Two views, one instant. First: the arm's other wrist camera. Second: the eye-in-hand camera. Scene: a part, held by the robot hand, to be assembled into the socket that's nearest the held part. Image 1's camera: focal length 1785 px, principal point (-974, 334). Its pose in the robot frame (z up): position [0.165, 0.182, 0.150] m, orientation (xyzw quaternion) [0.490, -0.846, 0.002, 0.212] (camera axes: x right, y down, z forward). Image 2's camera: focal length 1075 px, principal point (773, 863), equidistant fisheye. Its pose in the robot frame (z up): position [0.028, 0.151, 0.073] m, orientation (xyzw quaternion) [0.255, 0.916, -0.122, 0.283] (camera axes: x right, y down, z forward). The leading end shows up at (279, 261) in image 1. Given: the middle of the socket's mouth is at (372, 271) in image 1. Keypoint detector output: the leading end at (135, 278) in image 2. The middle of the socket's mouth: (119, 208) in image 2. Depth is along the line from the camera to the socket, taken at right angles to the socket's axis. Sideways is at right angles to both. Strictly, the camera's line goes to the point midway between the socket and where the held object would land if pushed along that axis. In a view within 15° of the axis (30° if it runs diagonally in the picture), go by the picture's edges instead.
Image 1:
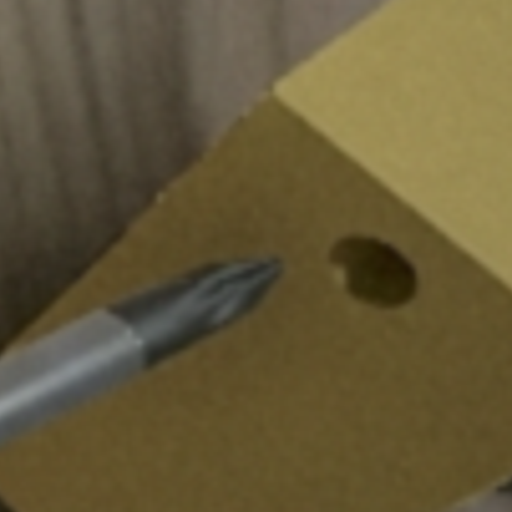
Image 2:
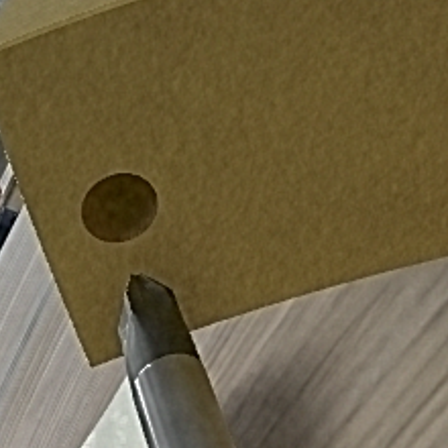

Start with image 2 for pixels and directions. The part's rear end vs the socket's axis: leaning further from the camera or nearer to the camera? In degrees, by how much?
Further, 7°

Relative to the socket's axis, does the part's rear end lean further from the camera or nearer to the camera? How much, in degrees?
Further, 7°

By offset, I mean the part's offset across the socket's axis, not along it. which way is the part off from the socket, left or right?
right

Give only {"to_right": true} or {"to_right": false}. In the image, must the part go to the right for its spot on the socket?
{"to_right": false}

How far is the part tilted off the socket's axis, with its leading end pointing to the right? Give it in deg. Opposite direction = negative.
-12

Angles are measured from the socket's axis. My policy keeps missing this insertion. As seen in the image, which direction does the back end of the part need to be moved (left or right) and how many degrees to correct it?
Left, 12 degrees

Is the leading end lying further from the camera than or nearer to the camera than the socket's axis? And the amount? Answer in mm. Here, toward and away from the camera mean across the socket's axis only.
Further, 4.6 mm

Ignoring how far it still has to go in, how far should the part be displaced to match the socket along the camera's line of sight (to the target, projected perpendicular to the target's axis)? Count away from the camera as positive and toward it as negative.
-4.6 mm
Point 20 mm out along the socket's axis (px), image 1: (204, 400)
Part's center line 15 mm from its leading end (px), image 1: (117, 342)
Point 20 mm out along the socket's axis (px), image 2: (111, 321)
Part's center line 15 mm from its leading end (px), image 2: (169, 383)
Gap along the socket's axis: 5.1 mm
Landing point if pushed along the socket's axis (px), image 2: (136, 252)
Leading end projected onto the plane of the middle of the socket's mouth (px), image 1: (320, 230)

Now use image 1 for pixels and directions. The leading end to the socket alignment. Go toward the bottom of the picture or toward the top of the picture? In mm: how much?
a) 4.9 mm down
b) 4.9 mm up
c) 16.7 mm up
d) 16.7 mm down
a

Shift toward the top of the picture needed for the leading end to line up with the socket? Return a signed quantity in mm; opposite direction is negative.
-4.9

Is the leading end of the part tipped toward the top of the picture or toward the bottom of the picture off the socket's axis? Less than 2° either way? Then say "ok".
Down

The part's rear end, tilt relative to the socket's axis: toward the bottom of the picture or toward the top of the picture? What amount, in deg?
Up, 10°
